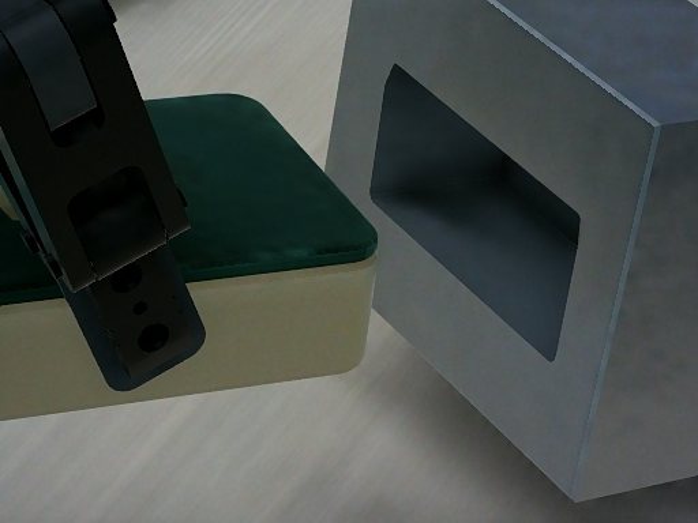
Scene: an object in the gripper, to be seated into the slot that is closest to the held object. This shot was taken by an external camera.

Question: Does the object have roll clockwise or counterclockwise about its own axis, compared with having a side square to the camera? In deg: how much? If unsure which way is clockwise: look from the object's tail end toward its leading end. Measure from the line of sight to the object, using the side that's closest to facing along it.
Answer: Clockwise, 33°
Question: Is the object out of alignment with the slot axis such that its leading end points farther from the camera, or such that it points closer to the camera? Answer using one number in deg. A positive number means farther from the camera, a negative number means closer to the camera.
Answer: -3
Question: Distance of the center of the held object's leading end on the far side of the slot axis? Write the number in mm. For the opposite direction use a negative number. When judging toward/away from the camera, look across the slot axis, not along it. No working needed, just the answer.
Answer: 12.8
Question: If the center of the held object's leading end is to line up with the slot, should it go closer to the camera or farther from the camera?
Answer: Closer
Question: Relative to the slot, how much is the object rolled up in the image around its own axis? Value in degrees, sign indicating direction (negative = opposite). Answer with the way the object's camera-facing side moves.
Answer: -1
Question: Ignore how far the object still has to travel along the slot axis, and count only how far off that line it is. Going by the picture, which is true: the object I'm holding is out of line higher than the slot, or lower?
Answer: higher
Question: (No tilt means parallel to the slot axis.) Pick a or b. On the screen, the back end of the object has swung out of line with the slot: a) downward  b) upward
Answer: b
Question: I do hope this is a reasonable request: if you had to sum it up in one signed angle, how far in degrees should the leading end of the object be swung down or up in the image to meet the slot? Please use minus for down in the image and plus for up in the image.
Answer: +2°
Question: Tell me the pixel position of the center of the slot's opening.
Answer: (468, 206)
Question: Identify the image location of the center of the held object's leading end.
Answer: (313, 223)
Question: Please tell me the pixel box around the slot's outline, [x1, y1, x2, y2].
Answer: [365, 58, 585, 365]
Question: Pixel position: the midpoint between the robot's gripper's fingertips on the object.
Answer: (91, 270)
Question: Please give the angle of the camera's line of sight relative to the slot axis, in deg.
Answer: 57°
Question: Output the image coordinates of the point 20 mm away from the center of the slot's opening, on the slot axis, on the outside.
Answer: (390, 218)
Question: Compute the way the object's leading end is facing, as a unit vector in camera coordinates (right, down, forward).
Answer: [0.88, -0.11, 0.46]
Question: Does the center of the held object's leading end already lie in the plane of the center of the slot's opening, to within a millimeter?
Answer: No
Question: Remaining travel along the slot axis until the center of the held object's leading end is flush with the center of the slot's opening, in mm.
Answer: 31.6 mm
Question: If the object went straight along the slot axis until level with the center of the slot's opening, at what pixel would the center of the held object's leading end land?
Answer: (436, 204)
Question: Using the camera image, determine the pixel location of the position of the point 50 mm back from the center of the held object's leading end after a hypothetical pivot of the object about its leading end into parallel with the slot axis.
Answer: (103, 254)
